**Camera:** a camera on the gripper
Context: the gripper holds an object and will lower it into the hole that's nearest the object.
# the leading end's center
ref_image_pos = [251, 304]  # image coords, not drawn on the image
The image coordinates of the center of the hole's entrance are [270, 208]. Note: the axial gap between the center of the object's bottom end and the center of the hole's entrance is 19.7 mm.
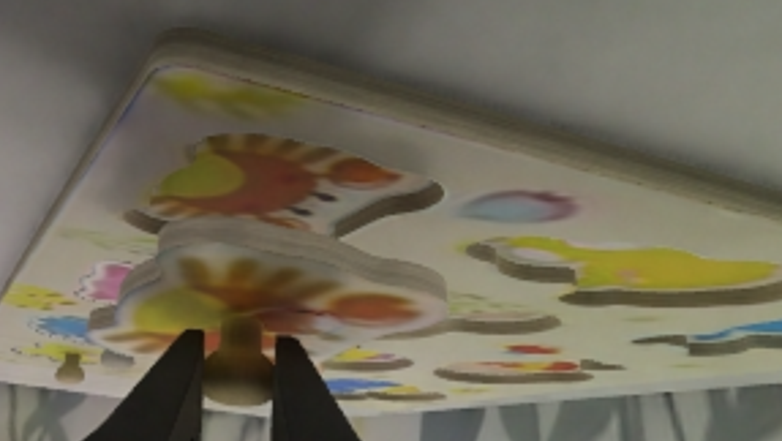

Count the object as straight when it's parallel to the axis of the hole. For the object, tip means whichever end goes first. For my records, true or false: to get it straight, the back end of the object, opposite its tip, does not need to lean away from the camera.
False
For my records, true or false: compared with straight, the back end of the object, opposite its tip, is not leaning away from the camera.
True
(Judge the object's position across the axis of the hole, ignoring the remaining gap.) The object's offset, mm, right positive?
-2.1 mm
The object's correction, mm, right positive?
2.1 mm
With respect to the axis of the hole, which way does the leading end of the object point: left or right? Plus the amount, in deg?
Left, 1°
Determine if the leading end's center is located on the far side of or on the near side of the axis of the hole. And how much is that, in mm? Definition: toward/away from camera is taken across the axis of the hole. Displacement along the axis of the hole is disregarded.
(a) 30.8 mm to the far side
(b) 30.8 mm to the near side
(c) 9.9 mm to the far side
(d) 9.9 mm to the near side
d
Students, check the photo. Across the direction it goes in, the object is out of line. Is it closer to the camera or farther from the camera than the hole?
Closer
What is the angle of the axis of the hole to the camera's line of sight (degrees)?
71°
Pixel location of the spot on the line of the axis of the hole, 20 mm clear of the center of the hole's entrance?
[263, 320]
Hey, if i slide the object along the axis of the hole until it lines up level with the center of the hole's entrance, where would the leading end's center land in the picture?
[260, 188]
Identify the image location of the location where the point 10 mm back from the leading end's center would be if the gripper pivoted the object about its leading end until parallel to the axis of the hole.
[246, 370]
